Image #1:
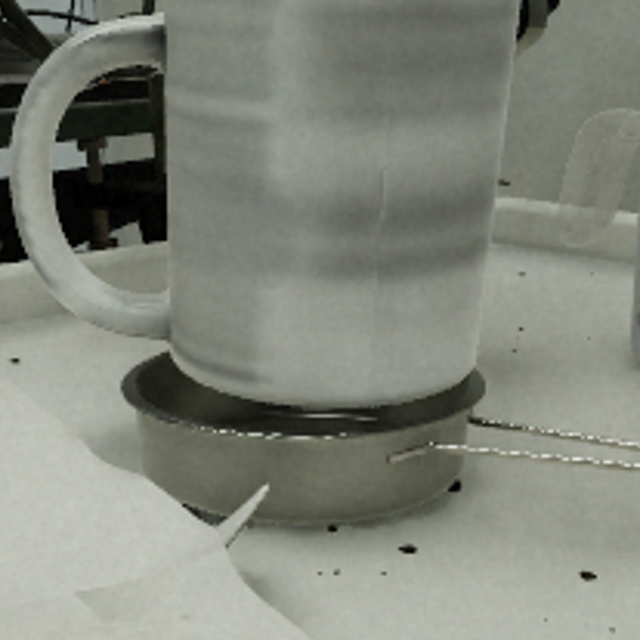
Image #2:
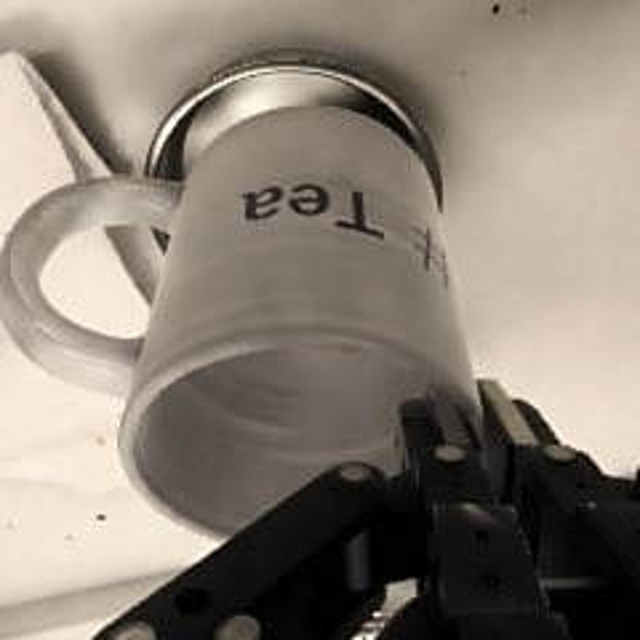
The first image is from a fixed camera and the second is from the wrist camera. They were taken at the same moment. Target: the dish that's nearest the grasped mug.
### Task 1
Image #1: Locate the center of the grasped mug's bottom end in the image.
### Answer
(321, 354)

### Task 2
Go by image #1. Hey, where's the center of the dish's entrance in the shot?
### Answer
(301, 376)

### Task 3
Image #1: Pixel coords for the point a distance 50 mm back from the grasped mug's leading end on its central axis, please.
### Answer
(331, 159)

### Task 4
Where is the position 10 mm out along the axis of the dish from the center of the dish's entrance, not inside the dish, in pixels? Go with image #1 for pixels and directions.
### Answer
(301, 340)

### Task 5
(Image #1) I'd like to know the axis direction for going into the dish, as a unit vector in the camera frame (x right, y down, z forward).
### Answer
[0.02, 0.89, 0.45]

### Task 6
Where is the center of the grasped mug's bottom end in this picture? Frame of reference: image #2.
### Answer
(309, 221)

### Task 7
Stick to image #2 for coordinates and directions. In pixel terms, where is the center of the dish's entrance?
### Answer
(293, 209)

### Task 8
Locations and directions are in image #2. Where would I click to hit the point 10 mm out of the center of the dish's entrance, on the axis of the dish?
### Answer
(292, 225)

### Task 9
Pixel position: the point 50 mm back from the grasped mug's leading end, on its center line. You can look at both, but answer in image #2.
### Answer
(306, 328)

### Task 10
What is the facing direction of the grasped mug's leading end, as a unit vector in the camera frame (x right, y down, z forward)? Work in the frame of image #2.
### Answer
[0.00, -0.69, 0.73]

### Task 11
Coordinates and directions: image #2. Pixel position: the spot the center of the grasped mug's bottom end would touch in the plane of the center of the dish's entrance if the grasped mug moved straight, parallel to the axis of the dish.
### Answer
(309, 212)

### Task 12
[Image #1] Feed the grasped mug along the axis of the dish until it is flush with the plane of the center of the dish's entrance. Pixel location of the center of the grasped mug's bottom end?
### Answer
(320, 375)

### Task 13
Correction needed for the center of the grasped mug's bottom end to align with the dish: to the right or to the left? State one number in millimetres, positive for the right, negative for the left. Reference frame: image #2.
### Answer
-5.4

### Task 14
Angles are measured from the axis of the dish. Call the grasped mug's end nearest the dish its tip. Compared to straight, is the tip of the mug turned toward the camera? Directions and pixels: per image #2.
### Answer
Yes

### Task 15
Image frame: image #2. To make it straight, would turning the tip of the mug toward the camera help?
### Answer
No
